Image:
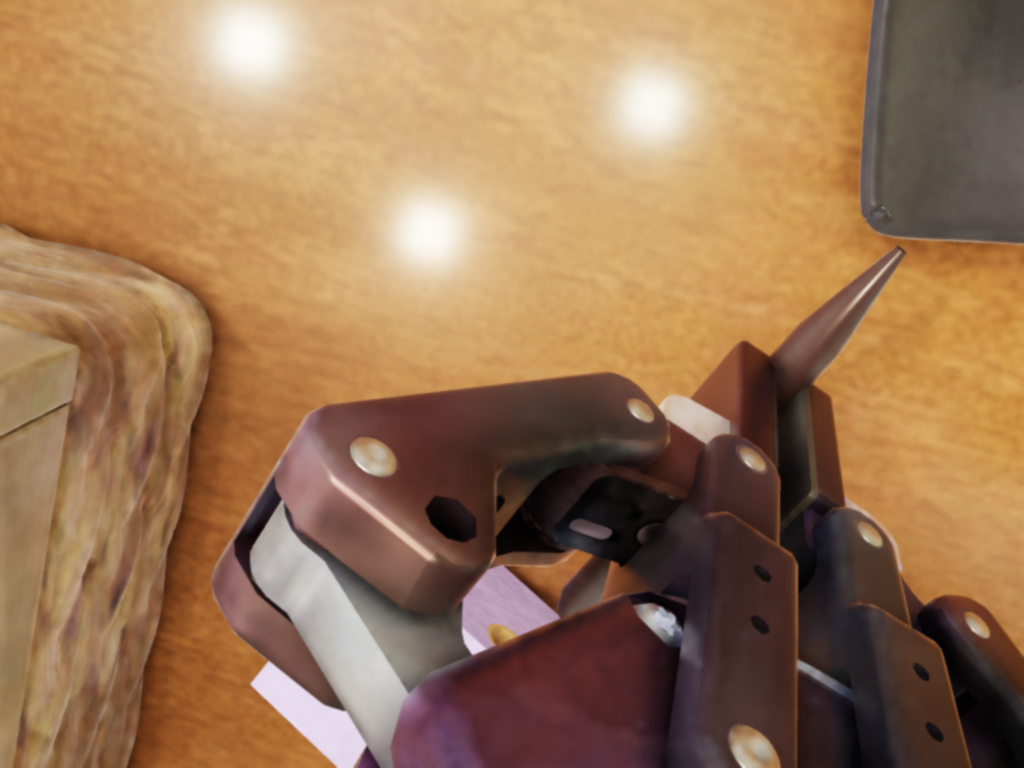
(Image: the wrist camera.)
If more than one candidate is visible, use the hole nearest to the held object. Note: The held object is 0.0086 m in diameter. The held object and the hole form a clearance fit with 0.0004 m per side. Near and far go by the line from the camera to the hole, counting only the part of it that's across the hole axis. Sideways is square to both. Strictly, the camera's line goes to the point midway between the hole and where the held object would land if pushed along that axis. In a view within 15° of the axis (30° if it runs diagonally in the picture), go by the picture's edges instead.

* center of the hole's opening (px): (508, 643)
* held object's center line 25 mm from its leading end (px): (634, 540)
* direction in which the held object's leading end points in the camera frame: [-0.51, 0.69, 0.52]
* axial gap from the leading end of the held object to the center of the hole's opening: 16.9 mm
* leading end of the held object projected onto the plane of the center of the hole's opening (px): (518, 667)
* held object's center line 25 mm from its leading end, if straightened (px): (642, 529)

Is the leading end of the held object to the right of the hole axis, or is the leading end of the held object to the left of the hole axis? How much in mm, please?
5.2 mm right

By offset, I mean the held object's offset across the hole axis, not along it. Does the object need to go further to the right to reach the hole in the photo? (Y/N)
N

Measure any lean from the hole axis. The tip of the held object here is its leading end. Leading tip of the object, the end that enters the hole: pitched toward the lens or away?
Away

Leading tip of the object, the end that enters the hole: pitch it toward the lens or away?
Toward the lens

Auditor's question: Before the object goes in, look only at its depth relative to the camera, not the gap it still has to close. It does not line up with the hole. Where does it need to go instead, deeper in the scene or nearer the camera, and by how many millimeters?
Deeper in the scene, 4.8 mm

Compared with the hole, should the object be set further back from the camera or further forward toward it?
Further back
